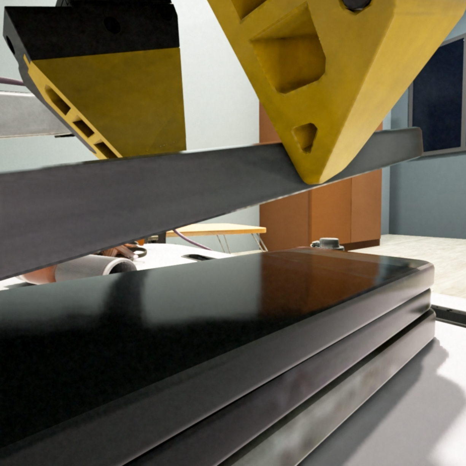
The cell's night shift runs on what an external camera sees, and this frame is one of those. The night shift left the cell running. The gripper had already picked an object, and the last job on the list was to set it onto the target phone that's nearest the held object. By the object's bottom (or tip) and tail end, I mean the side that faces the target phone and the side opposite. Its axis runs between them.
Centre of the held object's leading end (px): (228, 196)
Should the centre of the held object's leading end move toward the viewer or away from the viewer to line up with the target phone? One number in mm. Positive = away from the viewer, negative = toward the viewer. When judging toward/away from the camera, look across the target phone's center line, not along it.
+0.2
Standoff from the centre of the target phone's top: 27.0 mm
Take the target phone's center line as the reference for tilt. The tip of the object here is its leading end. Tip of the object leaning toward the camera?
No
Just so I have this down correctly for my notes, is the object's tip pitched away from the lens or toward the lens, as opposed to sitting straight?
Away
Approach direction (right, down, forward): [0.00, 1.00, 0.05]
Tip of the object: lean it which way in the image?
Left
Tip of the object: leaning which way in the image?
Right
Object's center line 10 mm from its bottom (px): (222, 166)
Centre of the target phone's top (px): (247, 275)
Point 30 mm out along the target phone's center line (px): (247, 187)
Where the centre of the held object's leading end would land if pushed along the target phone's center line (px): (229, 275)
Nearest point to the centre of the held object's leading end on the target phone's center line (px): (247, 196)
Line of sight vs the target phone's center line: 77°
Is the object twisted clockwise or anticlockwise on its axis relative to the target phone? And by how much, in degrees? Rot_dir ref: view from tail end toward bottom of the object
Clockwise, 1°
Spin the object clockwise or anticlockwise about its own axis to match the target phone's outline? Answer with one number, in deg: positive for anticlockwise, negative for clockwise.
+1
